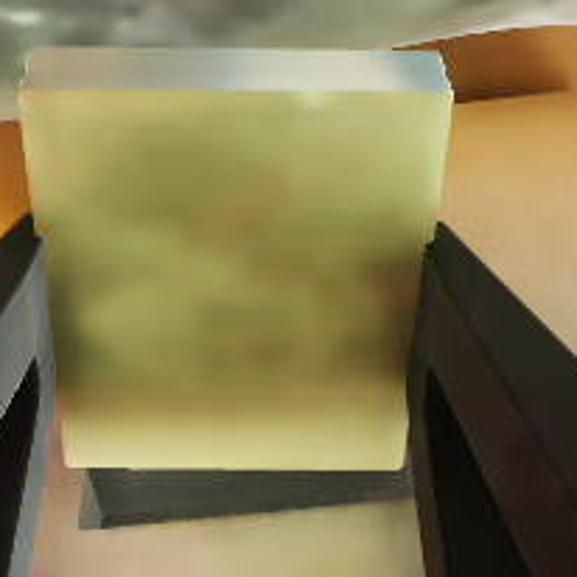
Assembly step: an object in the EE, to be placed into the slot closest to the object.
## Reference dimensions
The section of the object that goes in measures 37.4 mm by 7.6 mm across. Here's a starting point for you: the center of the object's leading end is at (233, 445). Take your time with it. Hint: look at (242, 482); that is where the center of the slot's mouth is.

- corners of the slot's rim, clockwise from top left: (84, 465), (402, 435), (412, 500), (76, 531)
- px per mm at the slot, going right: 8.6
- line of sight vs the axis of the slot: 36°
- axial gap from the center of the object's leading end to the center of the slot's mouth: 7.2 mm
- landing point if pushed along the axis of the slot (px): (242, 483)
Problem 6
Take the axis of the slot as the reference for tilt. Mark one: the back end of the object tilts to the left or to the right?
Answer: right
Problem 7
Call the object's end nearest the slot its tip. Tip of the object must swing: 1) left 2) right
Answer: 2
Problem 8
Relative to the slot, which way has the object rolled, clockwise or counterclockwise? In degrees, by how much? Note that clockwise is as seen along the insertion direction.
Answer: 0°
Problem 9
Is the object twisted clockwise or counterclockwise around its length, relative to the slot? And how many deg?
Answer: 0°
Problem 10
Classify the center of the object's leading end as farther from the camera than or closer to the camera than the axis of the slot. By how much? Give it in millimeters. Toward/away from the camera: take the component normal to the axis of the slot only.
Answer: 0.2 mm closer
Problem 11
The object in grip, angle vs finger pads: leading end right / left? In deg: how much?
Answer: 1° right
